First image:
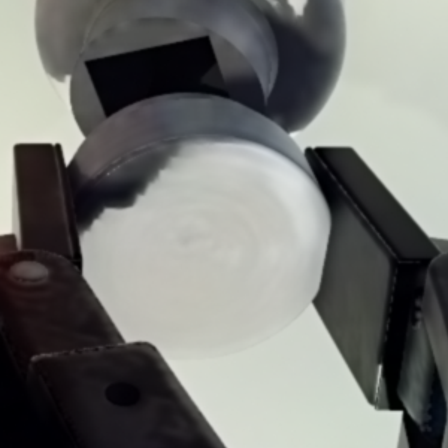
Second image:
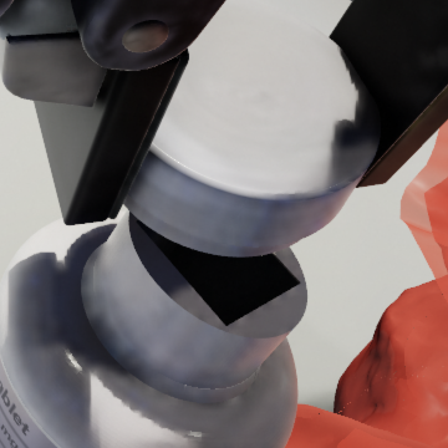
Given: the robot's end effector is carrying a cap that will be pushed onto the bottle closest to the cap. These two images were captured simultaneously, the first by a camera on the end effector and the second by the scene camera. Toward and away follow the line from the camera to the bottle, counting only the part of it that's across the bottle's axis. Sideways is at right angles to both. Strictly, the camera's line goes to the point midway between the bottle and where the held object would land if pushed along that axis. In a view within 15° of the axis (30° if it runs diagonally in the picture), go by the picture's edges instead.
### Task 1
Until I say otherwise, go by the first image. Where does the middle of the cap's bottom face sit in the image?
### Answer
[178, 194]
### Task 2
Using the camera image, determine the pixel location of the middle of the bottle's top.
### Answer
[164, 103]
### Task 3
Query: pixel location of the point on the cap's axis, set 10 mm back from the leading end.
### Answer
[189, 232]
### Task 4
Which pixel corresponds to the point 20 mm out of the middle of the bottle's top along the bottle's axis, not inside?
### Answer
[144, 175]
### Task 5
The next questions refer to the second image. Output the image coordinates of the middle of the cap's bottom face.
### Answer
[215, 156]
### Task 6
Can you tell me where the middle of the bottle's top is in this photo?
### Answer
[220, 252]
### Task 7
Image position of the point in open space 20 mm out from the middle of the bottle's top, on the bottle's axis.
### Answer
[289, 163]
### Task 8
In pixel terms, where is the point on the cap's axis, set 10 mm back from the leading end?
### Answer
[234, 111]
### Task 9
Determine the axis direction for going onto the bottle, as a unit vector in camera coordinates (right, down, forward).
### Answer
[-0.45, 0.71, 0.54]
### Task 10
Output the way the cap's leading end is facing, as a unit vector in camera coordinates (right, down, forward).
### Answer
[-0.22, 0.65, 0.73]
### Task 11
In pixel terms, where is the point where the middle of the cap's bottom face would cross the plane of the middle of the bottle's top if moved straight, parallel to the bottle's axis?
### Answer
[176, 211]
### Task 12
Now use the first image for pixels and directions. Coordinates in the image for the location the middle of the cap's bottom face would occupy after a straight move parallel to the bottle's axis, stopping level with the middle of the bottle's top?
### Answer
[189, 149]
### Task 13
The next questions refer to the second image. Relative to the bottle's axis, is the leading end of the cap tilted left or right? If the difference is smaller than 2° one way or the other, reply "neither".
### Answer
Right
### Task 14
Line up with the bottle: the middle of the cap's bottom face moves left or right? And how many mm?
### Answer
9.3 mm right
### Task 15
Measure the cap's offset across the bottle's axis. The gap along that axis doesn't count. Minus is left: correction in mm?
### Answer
9.3 mm
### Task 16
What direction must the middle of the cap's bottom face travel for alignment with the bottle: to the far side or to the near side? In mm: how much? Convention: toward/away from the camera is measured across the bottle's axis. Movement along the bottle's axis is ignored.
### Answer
2.0 mm to the near side
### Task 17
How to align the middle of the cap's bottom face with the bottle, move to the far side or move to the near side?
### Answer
Near side
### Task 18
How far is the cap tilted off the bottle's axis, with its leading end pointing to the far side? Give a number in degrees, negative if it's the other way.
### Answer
15
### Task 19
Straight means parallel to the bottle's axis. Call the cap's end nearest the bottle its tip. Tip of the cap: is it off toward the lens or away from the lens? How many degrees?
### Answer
Away from the lens, 15°
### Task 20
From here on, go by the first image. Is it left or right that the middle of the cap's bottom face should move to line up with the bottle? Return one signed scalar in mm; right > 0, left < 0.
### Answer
-5.7
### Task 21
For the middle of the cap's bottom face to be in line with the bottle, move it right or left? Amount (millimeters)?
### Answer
5.7 mm left
